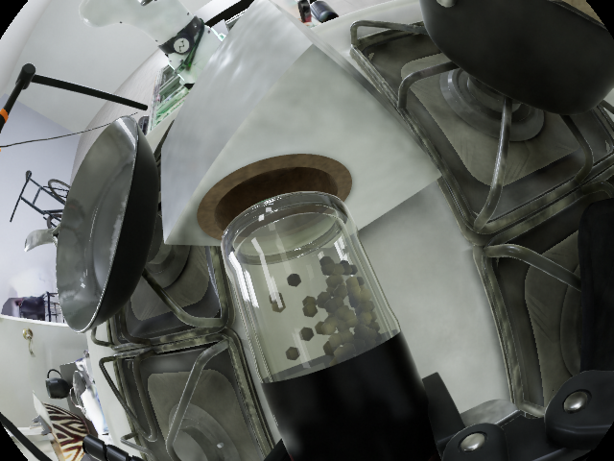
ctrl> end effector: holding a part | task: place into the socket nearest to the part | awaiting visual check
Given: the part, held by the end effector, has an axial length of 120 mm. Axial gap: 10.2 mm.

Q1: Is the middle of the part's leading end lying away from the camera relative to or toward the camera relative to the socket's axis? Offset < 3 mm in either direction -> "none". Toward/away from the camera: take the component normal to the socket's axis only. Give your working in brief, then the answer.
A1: Leading end at [284, 226], socket at [278, 208]
Gap along the axis ≈ 10.2 mm
Pushed straight in, it lands at [276, 201]
Its miss has a component of 6.7 px toward the camera
Scale that way ≈ 1.32 px/mm
Offset = 6.7 / 1.32 = 5.1 mm
=> toward
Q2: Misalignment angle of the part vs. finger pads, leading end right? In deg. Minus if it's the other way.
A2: 1
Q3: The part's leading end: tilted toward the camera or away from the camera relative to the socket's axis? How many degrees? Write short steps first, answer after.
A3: Leading end at [284, 226]
50 mm back along its center line: [339, 373]
If it were straight, that would be at [336, 372]
The difference has a component of 1.9 px toward the camera
At about 0.67 px/mm, that's 1.9 / 0.67 = 2.8 mm
Its tail end leans asin(2.8 / 50) = 3° that way, so its leading end points away from the camera
=> away, 3 degrees
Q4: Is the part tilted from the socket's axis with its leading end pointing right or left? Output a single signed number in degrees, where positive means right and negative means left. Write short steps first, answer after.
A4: Leading end at [284, 226]
50 mm back along its center line: [339, 373]
If it were straight, that would be at [336, 372]
The difference has a component of 2.5 px right
At about 3.4 px/mm, that's 2.5 / 3.4 = 0.7 mm
Its tail end leans asin(0.7 / 50) = 1° that way, so its leading end points left
=> -1
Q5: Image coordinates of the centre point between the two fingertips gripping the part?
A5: [373, 418]
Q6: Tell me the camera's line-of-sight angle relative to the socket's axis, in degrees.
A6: 62 degrees
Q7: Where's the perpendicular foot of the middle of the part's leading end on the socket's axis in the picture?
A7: [286, 232]
